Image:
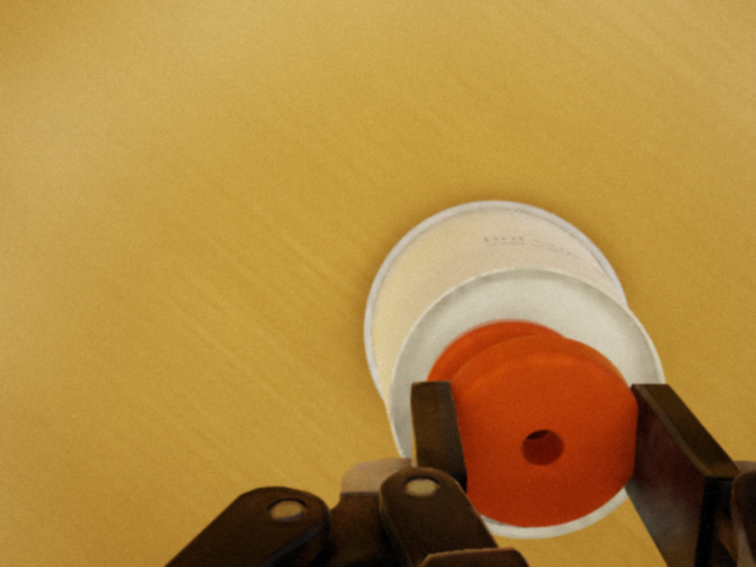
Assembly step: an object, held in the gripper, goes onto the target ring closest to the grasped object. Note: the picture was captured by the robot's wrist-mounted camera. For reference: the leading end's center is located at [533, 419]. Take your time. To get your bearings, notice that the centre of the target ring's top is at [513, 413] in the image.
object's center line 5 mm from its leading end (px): [537, 433]
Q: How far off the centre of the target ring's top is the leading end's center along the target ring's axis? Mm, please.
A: Can't tell exactly when looking along the axis: probably 0 to 17 mm. A side view would help.
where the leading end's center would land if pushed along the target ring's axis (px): [527, 405]
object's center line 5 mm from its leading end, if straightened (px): [535, 425]
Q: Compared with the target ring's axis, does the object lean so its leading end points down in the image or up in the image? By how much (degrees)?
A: up, 19°
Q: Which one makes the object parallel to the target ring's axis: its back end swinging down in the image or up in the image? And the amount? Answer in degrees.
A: up, 19°
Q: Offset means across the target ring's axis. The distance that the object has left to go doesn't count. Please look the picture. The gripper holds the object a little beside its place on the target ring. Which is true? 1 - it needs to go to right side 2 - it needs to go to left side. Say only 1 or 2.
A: 2
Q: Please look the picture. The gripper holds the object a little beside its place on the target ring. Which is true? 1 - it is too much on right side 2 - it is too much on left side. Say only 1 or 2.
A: 1
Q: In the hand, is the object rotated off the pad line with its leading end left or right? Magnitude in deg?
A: 0°
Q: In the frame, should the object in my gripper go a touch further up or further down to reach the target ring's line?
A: down
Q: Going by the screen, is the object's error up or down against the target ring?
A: The error is up on the screen.
